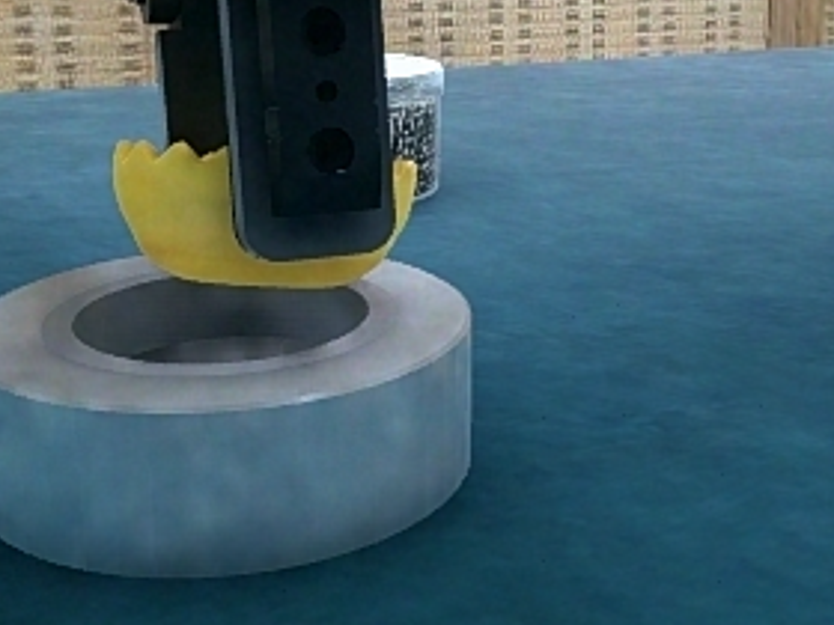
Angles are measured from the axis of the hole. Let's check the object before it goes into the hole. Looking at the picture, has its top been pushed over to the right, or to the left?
Right

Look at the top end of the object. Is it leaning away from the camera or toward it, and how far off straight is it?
Away from the camera, 13 degrees

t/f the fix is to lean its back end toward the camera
true

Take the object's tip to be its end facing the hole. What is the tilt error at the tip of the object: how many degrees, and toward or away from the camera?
13° toward the camera

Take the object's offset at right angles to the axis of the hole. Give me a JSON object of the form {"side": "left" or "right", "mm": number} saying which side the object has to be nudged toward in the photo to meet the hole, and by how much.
{"side": "left", "mm": 6.1}
